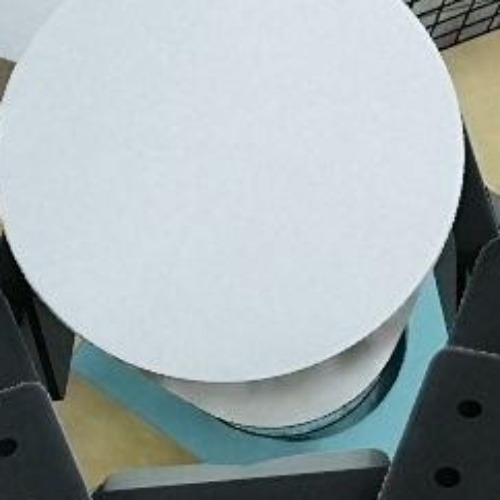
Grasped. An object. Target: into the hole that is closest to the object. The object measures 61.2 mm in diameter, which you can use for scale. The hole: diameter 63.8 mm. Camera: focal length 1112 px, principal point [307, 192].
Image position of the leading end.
[281, 326]

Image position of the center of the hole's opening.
[296, 327]

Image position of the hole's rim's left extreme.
[185, 327]

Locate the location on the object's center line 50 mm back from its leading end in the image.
[273, 299]

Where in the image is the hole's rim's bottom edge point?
[296, 441]

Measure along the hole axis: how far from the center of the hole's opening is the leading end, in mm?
Hard to tell when looking along the axis: about 2 to 35 mm. A look from the side would settle it.

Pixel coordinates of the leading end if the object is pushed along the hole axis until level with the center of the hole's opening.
[283, 332]

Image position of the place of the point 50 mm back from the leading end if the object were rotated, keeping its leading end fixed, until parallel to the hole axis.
[272, 290]

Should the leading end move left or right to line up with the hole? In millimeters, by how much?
right, 3.8 mm

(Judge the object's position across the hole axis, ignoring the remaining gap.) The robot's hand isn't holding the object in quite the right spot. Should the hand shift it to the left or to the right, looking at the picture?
It should shift it to the right.

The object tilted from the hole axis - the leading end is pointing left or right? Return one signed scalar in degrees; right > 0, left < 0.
0

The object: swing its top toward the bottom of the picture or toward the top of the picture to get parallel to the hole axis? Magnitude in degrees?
up, 2 deg

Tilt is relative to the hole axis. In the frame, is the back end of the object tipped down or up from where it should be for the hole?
down
